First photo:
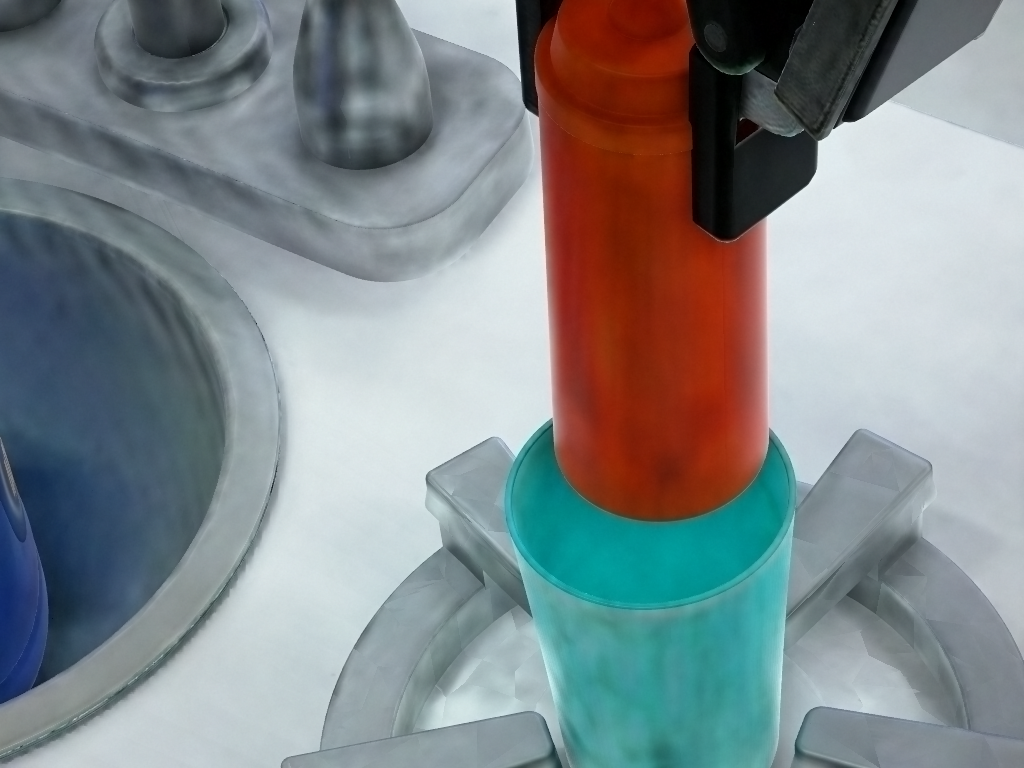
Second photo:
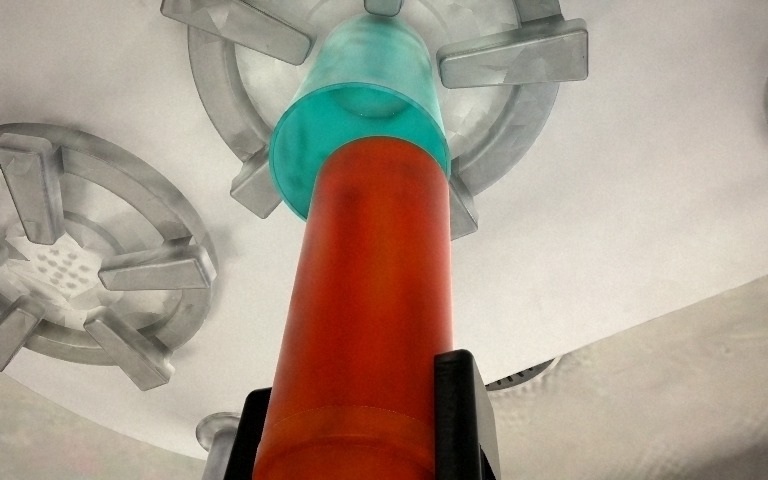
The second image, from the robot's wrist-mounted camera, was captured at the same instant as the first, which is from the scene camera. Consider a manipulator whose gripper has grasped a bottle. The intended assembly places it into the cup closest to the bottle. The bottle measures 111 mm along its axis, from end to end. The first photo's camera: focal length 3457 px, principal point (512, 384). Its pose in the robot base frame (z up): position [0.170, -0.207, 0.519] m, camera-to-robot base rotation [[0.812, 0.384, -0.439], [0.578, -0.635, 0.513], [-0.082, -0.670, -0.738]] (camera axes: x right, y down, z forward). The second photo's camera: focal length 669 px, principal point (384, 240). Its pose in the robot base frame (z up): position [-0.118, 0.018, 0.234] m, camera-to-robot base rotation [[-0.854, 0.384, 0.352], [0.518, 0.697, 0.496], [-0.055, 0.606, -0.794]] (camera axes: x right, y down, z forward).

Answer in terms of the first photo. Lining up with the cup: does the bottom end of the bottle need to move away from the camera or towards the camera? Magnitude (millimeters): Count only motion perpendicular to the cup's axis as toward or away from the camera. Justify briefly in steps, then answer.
The first photo: leading end at (661, 444), cup at (649, 493)
The second photo: leading end at (381, 192), cup at (359, 168)
Let g be the gap along the axis, d the offset away from the first photo's camera, and s the offset to the right in the first photo
s ≈ 2.6 mm
In the first photo it looks 7.9 mm out along the axis: 0.65 g + 0.76 d = 7.9
In the second photo it looks 6.9 mm across the axis (right is positive): 0.98 d - 0.21 s = 6.9
Solving: g = 3.3 mm, d = 7.6 mm
=> towards, 7.6 mm
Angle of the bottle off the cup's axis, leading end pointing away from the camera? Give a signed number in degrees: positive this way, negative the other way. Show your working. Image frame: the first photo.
Leading end at (661, 444)
50 mm back along its center line: (650, 233)
If it were straight, that would be at (645, 234)
The difference has a component of 1.0 px away from the camera
At about 4.54 px/mm, that's 1.0 / 4.54 = 0.2 mm
Its back end leans asin(0.2 / 50) = 0° that way
=> 0
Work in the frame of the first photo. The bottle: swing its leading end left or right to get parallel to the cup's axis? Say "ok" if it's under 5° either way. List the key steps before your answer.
Leading end at (661, 444)
50 mm back along its center line: (650, 233)
If it were straight, that would be at (645, 234)
The difference has a component of 5.1 px right
At about 6.4 px/mm, that's 5.1 / 6.4 = 0.8 mm
Its back end leans asin(0.8 / 50) = 1° that way, so its leading end points left
=> ok
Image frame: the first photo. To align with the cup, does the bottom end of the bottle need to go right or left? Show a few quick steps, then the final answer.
Leading end at (661, 444), cup at (649, 493)
Gap along the axis ≈ 3.3 mm
Pushed straight in, it lands at (662, 457)
Its miss has a component of 15.3 px right
Scale that way ≈ 5.99 px/mm
Offset = 15.3 / 5.99 = 2.6 mm
=> left
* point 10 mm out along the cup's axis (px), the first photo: (646, 454)
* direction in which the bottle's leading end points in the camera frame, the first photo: [0.07, 0.67, 0.74]
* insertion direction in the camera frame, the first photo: [0.08, 0.67, 0.74]
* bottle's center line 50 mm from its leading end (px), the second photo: (367, 326)
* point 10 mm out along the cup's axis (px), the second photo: (355, 188)
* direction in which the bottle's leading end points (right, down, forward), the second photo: [0.06, -0.62, 0.78]
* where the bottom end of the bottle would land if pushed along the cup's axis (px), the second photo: (382, 185)
